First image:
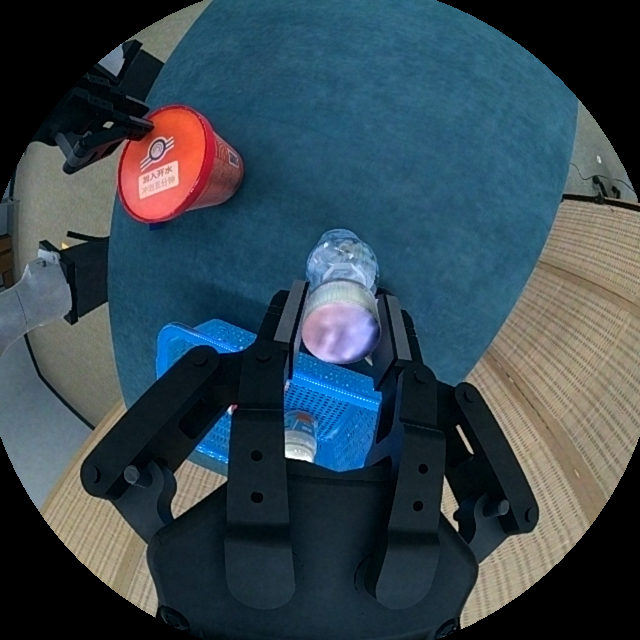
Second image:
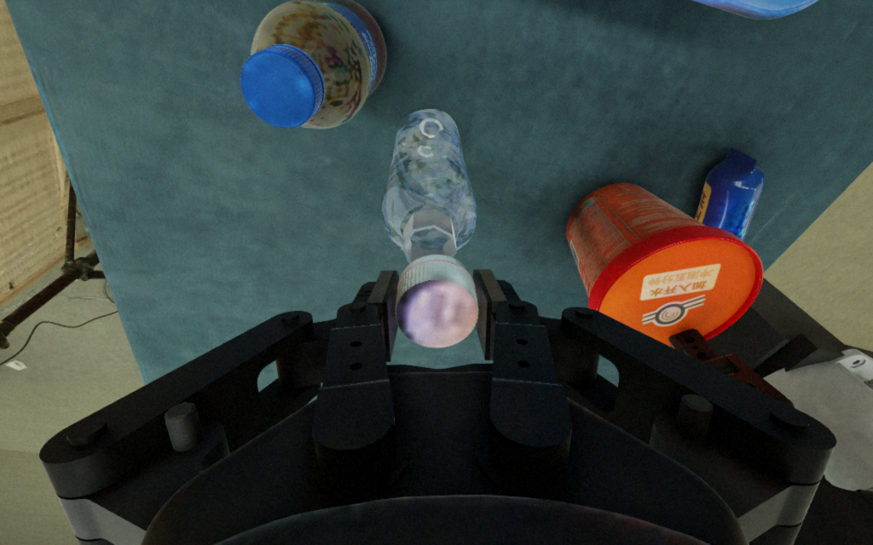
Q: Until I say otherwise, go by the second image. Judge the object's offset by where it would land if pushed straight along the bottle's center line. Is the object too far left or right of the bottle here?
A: right
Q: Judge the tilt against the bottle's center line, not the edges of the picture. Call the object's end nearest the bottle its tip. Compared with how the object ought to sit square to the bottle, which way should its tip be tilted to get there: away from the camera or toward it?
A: Toward it
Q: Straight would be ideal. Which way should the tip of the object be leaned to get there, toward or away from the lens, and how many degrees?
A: Toward the lens, 10°
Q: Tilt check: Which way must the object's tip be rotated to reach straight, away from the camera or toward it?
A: The tip must be rotated 10° toward the camera.
